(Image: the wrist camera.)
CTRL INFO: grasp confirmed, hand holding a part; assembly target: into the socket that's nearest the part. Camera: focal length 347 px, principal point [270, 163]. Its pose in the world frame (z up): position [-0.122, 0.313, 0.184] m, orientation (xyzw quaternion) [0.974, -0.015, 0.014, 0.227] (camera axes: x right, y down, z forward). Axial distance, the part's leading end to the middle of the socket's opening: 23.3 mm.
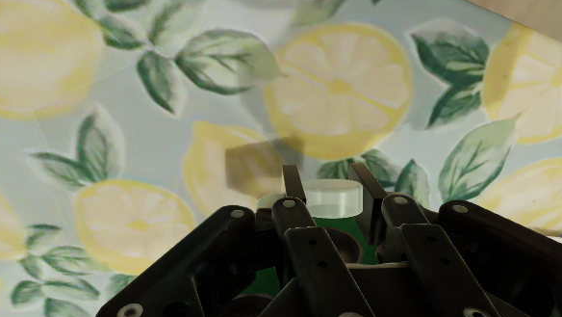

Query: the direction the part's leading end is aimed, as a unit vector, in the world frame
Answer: [-0.01, -0.94, 0.34]
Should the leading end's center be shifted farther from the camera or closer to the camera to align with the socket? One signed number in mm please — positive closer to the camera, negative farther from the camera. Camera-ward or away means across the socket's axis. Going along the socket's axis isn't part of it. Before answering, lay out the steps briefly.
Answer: Leading end at [329, 210], socket at [326, 248]
Gap along the axis ≈ 23.3 mm
Pushed straight in, it lands at [327, 252]
Its miss has a component of 4.2 px closer to the camera
Scale that way ≈ 1.4 px/mm
Offset = 4.2 / 1.4 = 3.0 mm
Answer: -3.0
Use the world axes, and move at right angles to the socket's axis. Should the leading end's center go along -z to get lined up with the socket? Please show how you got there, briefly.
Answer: Move right ≈ -0.6 mm, along [0.98, 0.00, 0.22]
Move farther from the camera ≈ 3.0 mm, along [0.22, 0.00, -0.98]
z: -0.6 × 0.22 + 3.0 × -0.98 = -3.1 mm
Answer: yes
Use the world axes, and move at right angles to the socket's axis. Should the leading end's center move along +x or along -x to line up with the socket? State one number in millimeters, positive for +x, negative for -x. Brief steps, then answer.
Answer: Move right ≈ -0.6 mm, along [0.98, 0.00, 0.22]
Move farther from the camera ≈ 3.0 mm, along [0.22, 0.00, -0.98]
x: -0.6 × 0.98 + 3.0 × 0.22 = 0.1 mm
Answer: 0.1
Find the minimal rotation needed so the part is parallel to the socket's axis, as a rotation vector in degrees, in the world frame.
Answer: [20, 0, 0]
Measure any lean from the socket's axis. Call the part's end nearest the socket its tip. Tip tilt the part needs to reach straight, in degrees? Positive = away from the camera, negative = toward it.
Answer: +20°
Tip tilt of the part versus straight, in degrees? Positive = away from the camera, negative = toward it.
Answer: -20°
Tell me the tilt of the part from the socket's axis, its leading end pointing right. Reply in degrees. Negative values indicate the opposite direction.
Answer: 4
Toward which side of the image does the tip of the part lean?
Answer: Right
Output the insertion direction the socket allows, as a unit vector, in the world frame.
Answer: [0.00, -1.00, 0.00]
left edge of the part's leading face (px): [298, 210]
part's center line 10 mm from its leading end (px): [329, 188]
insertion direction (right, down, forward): [0.02, 0.90, 0.44]
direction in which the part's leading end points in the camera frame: [0.03, 0.99, 0.11]
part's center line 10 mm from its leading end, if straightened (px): [331, 190]
